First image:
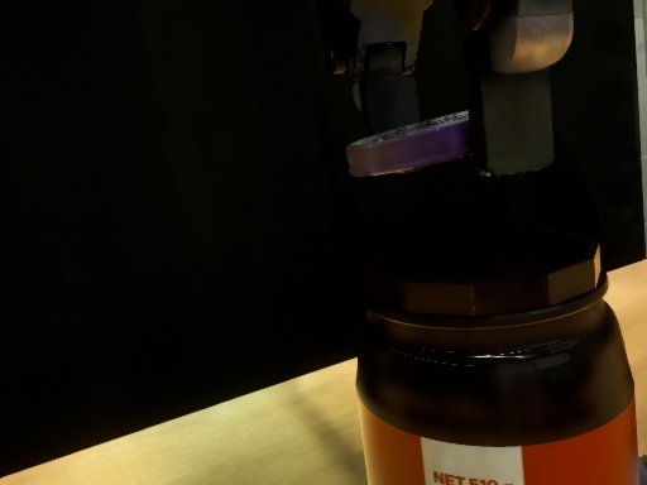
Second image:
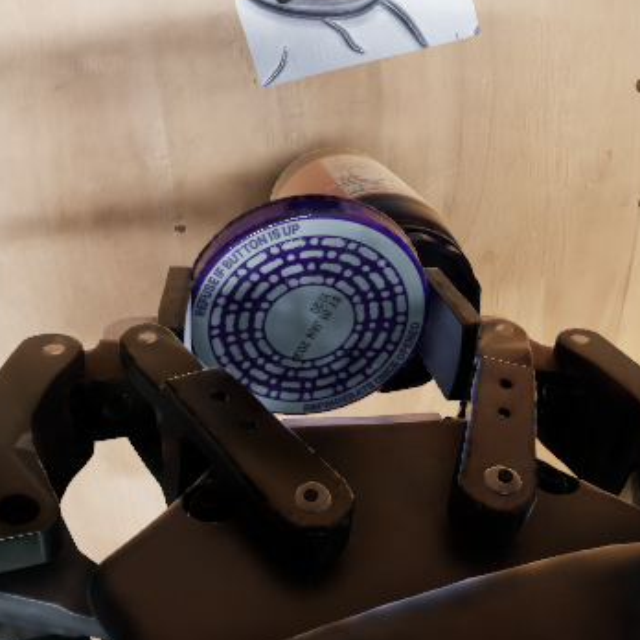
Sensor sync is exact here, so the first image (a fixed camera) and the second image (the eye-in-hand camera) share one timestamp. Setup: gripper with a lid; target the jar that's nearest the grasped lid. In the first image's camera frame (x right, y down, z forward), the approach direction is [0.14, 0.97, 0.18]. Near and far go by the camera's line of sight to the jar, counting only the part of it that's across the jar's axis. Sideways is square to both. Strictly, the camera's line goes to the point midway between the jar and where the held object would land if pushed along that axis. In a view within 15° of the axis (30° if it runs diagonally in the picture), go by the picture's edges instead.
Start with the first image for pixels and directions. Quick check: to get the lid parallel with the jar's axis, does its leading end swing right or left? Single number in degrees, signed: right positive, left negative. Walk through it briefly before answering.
Leading end at (445, 149)
10 mm back along its center line: (439, 120)
If it were straight, that would be at (442, 120)
The difference has a component of 3.1 px left
At about 3.07 px/mm, that's 3.1 / 3.07 = 1.0 mm
Its back end leans asin(1.0 / 10) = 6° that way, so its leading end points right
Answer: -6

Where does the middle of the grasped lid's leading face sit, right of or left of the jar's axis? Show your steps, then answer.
Leading end at (445, 149), jar at (472, 251)
Gap along the axis ≈ 25.8 mm
Pushed straight on, it lands at (452, 224)
Its miss has a component of 16.9 px left
Scale that way ≈ 3.37 px/mm
Offset = 16.9 / 3.37 = 5.0 mm
Answer: left

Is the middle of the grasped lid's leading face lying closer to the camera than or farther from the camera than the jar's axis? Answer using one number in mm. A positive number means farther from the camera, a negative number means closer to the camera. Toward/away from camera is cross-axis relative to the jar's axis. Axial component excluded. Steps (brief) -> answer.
The first image: leading end at (445, 149), jar at (472, 251)
The second image: leading end at (305, 306), jar at (403, 321)
Let g be the gap along the axis, d the offset away from the first image's camera, and s the offset to the right in the first image
s ≈ -5.0 mm
In the first image it looks 35.2 mm out along the axis: 0.97 g + 0.23 d = 35.2
In the second image it looks -17.8 mm out along the axis: 0.56 g - 0.77 d - 0.3 s = -17.8
Solving: g = 25.9 mm, d = 43.9 mm
Answer: 43.9

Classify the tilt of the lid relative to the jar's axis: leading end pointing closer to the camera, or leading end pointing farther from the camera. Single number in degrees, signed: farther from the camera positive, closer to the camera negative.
4
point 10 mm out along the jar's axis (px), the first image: (469, 214)
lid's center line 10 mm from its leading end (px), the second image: (311, 328)
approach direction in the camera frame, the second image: [-0.01, -0.34, 0.94]
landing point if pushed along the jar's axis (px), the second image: (293, 269)
